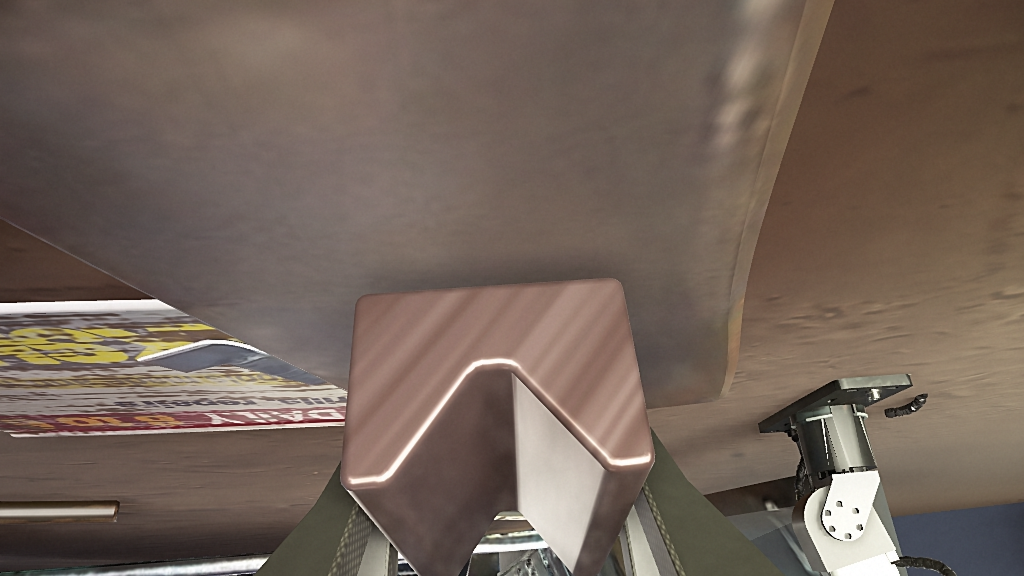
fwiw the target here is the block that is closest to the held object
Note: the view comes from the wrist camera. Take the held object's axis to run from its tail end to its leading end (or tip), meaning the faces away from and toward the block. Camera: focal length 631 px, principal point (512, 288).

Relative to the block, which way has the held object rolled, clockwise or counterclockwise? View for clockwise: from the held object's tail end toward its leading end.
Clockwise
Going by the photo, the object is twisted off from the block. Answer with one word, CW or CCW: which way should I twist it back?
CCW
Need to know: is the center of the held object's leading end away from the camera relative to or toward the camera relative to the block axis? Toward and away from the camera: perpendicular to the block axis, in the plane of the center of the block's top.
Away
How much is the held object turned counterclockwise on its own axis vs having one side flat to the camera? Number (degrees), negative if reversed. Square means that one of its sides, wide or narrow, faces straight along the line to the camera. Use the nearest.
1
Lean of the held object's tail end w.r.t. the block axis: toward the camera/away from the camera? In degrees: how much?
Toward, 10°
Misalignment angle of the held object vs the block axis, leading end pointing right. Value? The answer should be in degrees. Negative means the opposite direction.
0
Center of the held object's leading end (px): (499, 391)
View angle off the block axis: 70°
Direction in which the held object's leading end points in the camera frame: [-0.06, -0.83, 0.56]
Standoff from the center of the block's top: 13.0 mm
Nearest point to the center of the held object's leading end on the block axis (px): (505, 381)
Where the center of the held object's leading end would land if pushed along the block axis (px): (496, 343)
